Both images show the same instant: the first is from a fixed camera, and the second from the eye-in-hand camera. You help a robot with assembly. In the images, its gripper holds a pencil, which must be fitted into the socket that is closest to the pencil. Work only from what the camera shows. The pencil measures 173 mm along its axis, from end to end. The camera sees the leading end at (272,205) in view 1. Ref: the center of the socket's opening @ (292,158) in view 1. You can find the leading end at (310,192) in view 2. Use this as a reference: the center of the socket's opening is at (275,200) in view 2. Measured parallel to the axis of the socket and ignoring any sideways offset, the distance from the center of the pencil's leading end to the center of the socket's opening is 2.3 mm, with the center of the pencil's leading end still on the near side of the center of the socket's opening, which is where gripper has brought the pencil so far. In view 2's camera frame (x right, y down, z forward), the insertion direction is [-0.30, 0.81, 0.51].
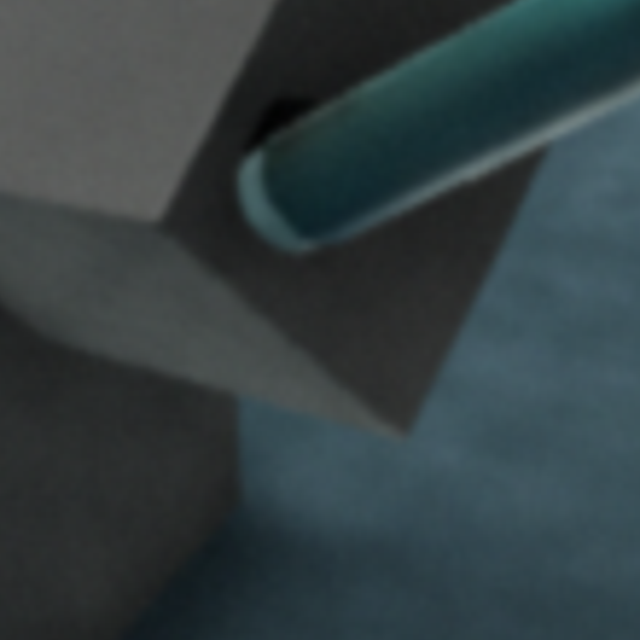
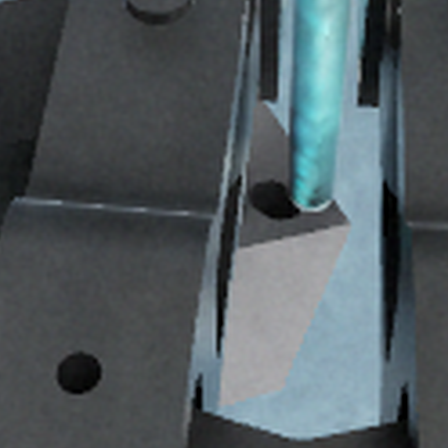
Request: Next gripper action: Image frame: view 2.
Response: Tilt the pencil's tail end 7 degrees to the right and 27 degrees further from the camera, pivoting on its leading end. Move the pencil 4 mm to the left and 2 mm nearer to the camera. Then slide it straight in.
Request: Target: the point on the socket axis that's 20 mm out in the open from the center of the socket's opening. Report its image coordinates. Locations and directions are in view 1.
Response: (560,199)
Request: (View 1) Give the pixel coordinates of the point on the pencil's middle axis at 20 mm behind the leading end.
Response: (526,73)
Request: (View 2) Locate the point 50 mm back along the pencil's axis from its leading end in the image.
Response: (320,32)
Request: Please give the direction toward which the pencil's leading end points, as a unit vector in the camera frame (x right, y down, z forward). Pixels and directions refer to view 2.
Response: [-0.05, 0.54, 0.84]
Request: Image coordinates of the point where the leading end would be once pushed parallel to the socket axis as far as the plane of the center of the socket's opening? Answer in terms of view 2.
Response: (306,204)
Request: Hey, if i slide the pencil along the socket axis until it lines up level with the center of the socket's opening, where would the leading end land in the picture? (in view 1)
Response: (244,200)
